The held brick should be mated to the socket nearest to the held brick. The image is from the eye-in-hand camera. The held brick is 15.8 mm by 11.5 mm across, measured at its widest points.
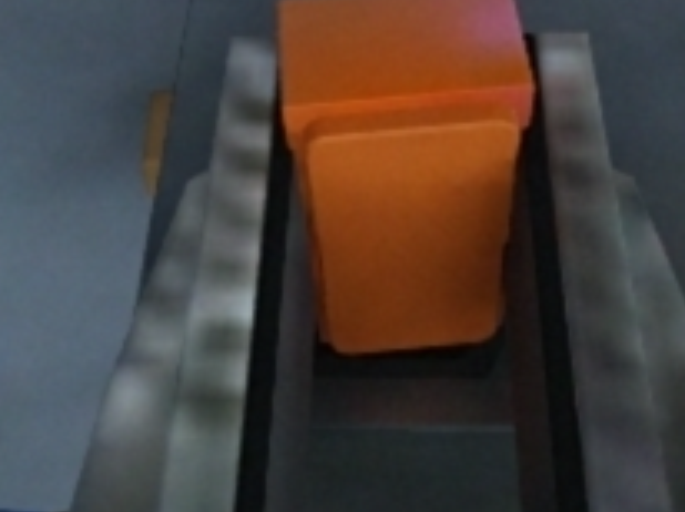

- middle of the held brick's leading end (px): (406, 294)
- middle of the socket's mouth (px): (365, 276)
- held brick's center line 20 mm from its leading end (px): (404, 159)
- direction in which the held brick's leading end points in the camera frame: [0.04, 0.63, 0.78]
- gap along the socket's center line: 4.1 mm
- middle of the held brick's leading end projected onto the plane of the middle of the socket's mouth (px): (406, 317)
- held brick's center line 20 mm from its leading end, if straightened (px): (408, 157)
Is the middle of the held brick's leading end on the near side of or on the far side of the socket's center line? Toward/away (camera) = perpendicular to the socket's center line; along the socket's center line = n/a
near side
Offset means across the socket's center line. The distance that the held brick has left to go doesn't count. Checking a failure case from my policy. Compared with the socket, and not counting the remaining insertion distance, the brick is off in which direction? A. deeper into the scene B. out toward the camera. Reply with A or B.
B
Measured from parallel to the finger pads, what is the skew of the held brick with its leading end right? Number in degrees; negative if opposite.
0
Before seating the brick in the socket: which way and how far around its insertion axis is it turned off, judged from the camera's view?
counterclockwise 6°
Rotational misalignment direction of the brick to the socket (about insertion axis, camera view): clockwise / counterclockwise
counterclockwise
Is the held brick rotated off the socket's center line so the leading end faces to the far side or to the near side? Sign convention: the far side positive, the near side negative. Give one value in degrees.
1
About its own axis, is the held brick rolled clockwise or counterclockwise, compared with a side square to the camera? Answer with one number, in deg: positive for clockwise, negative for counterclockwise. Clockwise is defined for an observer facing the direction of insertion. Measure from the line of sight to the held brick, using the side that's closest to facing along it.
-5
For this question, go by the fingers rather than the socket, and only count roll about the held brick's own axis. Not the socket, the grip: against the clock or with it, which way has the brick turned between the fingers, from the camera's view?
against
